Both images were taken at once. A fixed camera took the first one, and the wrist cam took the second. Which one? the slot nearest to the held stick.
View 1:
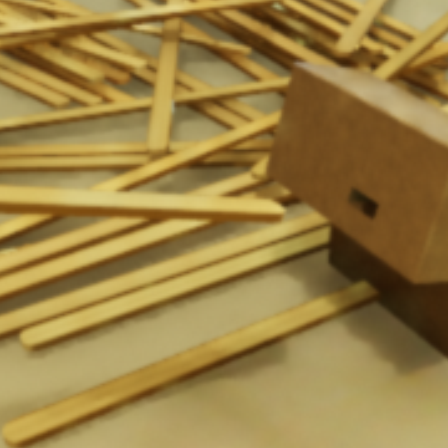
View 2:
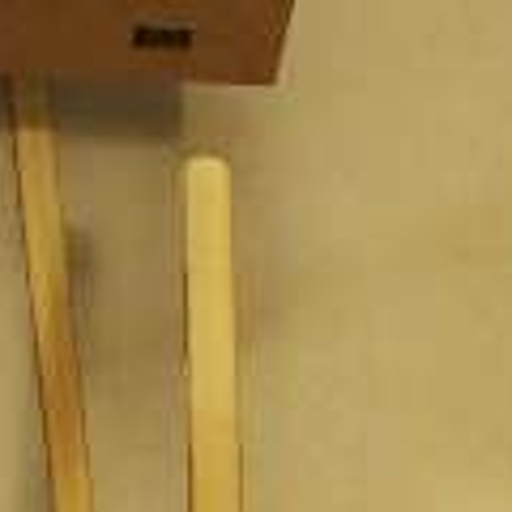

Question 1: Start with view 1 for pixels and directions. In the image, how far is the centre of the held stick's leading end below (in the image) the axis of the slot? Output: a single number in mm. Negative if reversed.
1.1
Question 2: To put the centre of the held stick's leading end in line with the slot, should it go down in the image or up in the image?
up
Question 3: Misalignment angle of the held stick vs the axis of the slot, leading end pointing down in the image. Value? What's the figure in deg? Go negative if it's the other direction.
2
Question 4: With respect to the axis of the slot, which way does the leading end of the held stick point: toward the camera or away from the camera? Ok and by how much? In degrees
toward, 6 deg
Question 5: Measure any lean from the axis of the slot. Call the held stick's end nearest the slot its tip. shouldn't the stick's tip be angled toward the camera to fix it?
no
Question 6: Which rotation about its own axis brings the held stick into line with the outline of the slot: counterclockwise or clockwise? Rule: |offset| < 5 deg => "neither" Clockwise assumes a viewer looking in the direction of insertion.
neither
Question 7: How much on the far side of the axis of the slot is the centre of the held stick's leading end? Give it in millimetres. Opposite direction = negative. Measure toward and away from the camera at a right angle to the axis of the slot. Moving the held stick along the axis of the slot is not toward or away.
-2.2
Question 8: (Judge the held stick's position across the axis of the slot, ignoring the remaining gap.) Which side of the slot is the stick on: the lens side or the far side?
the lens side
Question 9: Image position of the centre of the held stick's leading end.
[281, 211]
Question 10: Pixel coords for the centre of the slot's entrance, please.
[362, 203]
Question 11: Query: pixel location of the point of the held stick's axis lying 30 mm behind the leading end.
[56, 201]
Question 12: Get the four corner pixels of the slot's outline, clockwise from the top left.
[352, 186], [378, 204], [373, 220], [347, 202]
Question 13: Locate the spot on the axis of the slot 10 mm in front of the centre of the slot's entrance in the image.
[308, 202]
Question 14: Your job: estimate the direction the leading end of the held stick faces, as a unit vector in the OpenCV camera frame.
[0.87, 0.04, 0.49]
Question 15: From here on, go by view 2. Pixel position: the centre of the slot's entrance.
[162, 38]
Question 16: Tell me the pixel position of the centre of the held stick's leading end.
[205, 161]
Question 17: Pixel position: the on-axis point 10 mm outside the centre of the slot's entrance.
[174, 111]
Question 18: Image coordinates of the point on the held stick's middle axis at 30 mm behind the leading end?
[213, 407]
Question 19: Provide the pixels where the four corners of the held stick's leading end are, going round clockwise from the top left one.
[184, 154], [228, 159], [226, 169], [182, 163]
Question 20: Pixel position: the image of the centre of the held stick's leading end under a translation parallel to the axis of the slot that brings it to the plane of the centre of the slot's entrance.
[184, 40]
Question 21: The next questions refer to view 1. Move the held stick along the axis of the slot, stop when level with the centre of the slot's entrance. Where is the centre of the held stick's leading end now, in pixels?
[373, 211]
